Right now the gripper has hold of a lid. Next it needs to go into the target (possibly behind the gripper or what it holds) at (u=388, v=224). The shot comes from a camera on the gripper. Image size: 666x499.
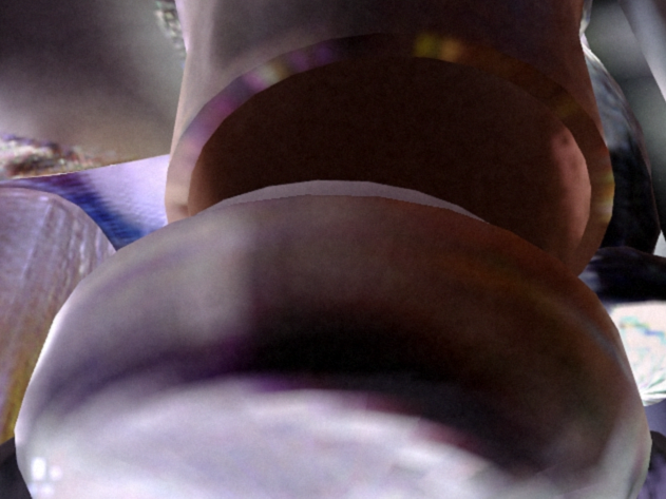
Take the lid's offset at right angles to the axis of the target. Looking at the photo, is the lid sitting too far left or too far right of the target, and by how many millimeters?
Too far left, 9 mm
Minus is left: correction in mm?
9 mm
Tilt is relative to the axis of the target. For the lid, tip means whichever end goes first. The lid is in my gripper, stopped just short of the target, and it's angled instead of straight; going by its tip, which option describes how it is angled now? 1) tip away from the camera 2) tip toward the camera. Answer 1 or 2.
1
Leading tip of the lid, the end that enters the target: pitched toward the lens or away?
Away
